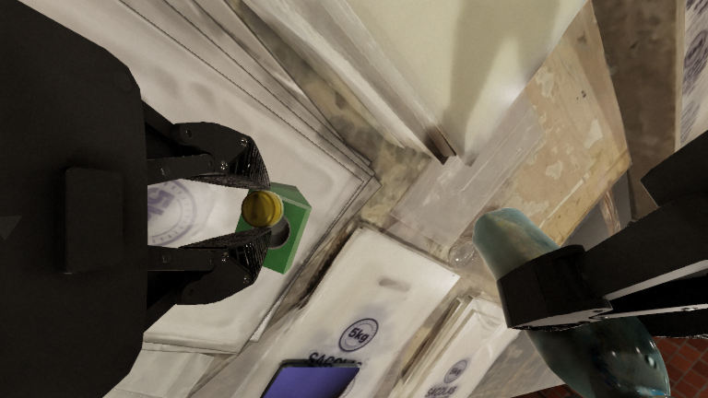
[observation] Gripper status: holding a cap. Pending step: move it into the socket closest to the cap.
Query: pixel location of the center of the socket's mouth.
x=271, y=229

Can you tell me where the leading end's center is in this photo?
x=266, y=208

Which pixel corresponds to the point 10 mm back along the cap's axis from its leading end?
x=260, y=209

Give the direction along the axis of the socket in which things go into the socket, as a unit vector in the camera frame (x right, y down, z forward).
[0.09, -0.05, 0.99]

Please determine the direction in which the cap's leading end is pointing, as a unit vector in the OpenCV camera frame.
[0.12, 0.03, 0.99]

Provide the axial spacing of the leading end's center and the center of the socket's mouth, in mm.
3.3 mm

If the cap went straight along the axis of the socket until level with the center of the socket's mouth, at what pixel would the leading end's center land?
x=268, y=208

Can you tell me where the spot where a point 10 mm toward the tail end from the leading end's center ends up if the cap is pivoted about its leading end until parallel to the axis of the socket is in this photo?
x=260, y=210

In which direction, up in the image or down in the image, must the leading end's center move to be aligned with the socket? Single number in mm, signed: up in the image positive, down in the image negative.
-16.7

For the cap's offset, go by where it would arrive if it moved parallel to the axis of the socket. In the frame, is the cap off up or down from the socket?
up
